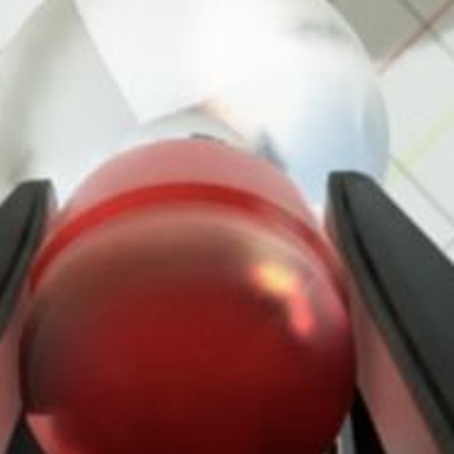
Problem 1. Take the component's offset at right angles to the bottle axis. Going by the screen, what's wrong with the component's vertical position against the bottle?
It's high
